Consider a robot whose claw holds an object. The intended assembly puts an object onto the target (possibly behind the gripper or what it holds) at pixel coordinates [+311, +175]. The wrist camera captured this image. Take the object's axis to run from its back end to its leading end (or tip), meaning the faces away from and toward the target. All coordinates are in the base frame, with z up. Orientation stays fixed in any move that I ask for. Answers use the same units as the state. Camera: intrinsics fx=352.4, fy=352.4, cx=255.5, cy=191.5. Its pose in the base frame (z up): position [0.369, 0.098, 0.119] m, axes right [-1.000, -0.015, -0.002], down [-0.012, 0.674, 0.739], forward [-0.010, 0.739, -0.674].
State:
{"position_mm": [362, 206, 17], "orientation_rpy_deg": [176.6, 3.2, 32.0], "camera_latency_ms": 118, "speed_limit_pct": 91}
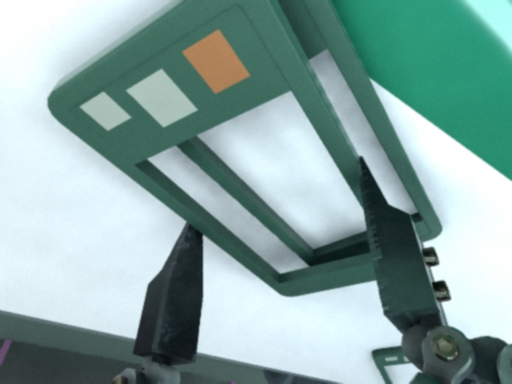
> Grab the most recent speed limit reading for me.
91%
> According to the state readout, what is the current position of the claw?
[362, 206, 17]
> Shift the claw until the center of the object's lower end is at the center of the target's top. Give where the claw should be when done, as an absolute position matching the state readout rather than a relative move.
[346, 205, 5]
